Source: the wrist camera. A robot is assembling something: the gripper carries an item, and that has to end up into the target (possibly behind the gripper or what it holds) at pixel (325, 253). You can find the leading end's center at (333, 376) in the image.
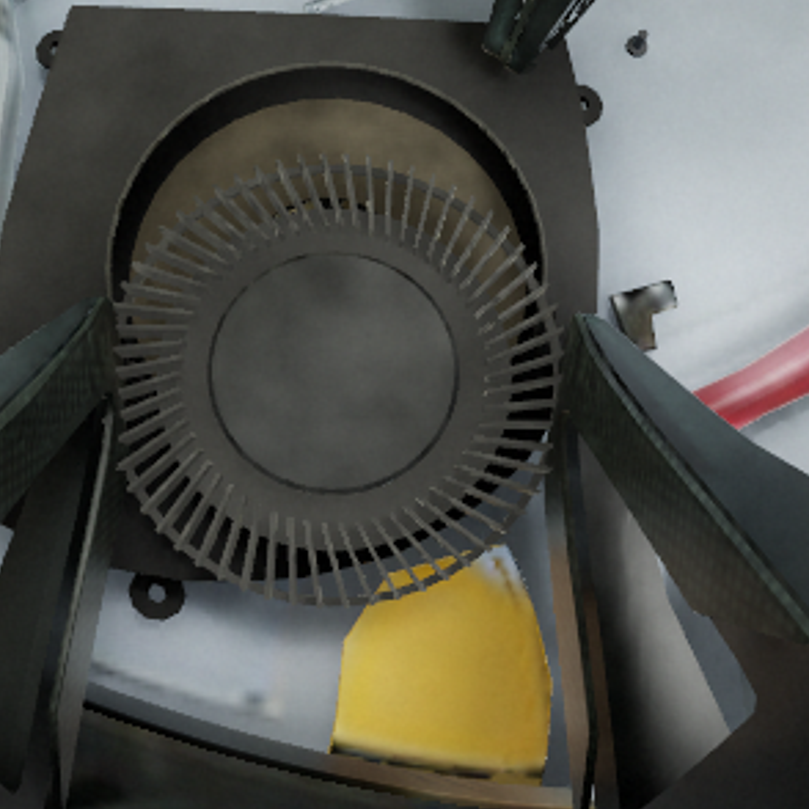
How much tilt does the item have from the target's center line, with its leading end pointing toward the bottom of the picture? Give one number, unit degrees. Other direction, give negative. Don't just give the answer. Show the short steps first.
Leading end at (333, 376)
10 mm back along its center line: (332, 361)
If it were straight, that would be at (332, 361)
The difference has a component of 0.3 px toward the top of the picture
At about 8.33 px/mm, that's 0.3 / 8.33 = 0.0 mm
Its top leans asin(0.0 / 10) = 0° that way
So: 0

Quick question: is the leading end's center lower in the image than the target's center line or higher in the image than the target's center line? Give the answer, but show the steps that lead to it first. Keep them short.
Leading end at (333, 376), target at (325, 253)
Gap along the axis ≈ 2.7 mm
Pushed straight in, it lands at (334, 379)
Its miss has a component of 126.2 px toward the bottom of the picture
Scale that way ≈ 7.17 px/mm
Offset = 126.2 / 7.17 = 17.6 mm
So: Lower

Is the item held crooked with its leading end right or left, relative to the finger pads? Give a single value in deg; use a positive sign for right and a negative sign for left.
1

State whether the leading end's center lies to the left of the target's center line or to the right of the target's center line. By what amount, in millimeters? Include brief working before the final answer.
Leading end at (333, 376), target at (325, 253)
Gap along the axis ≈ 2.7 mm
Pushed straight in, it lands at (334, 379)
Its miss has a component of 10.0 px right
Scale that way ≈ 7.48 px/mm
Offset = 10.0 / 7.48 = 1.3 mm
So: Right, 1.3 mm

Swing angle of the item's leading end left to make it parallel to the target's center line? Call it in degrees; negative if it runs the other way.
0

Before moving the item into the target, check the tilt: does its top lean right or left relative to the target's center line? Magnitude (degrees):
0°
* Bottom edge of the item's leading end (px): (332, 605)
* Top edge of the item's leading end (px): (335, 166)
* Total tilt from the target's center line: 0°
